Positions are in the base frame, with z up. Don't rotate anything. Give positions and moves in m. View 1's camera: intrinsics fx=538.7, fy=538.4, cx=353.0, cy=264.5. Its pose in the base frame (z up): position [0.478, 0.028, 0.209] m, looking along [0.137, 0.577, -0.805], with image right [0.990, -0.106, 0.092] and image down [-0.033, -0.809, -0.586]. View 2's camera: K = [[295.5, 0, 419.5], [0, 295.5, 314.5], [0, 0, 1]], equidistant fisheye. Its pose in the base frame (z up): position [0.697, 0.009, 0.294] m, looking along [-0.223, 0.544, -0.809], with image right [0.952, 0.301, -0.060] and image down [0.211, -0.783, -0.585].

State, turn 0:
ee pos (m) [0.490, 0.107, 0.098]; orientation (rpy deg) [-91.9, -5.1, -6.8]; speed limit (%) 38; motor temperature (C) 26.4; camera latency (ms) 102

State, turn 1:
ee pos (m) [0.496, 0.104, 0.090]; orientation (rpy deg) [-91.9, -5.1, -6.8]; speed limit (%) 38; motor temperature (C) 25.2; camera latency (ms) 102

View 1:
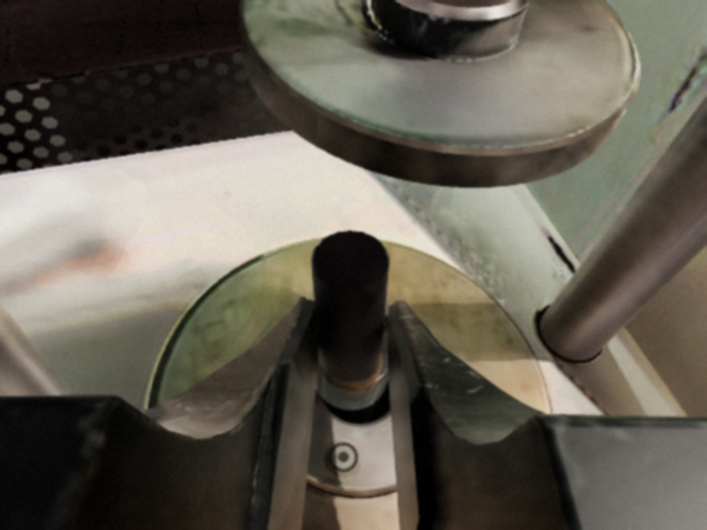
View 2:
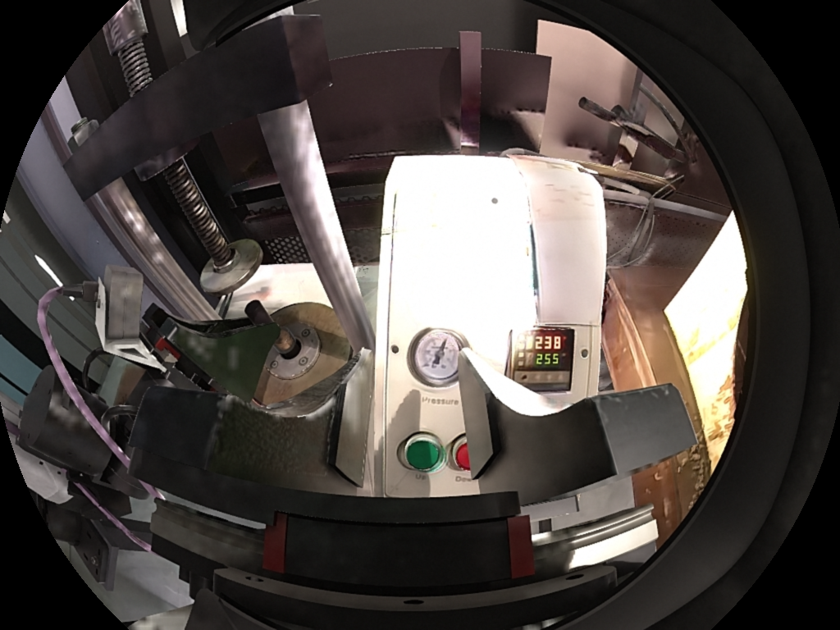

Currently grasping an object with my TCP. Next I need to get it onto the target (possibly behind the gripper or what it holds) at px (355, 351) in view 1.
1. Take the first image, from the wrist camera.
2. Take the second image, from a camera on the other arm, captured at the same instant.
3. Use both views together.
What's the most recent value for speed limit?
38%
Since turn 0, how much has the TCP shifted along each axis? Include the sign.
[0.006, -0.003, -0.008]
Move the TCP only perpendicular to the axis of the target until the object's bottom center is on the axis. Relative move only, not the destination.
[0.002, 0.004, 0.000]
